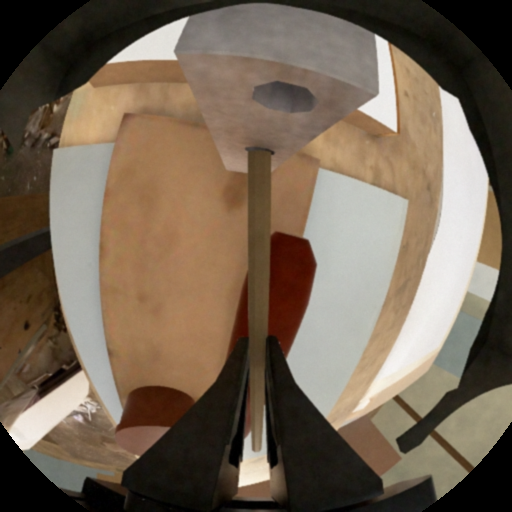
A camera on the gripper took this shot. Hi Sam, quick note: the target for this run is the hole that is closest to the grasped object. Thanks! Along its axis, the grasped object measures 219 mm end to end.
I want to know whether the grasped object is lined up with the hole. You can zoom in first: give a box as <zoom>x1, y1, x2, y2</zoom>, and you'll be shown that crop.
<zoom>190, 90, 310, 210</zoom>
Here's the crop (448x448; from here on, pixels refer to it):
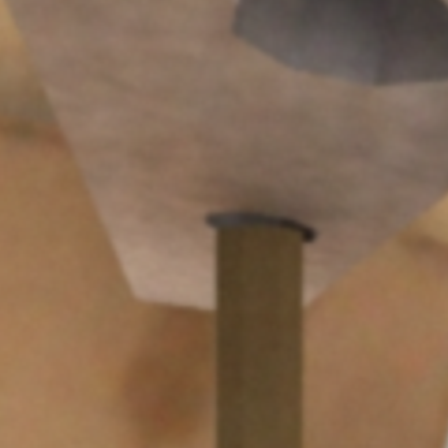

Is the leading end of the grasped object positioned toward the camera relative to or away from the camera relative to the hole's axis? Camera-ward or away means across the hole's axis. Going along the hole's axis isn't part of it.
toward

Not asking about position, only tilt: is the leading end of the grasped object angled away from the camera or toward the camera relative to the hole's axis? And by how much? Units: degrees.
toward, 1°

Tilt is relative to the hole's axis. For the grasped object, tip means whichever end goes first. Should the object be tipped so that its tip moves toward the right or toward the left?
Its tip should move toward the right.

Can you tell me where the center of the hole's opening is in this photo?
[261, 228]

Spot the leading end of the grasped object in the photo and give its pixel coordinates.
[258, 234]

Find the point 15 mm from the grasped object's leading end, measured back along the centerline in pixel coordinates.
[258, 380]

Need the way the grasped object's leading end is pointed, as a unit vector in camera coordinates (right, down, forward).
[0.00, -0.96, -0.28]

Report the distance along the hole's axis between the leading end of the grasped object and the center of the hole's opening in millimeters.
2.5 mm

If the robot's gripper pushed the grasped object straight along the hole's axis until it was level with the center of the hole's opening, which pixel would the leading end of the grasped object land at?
[262, 211]

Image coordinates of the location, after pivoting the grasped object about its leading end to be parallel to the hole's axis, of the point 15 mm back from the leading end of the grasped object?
[235, 378]
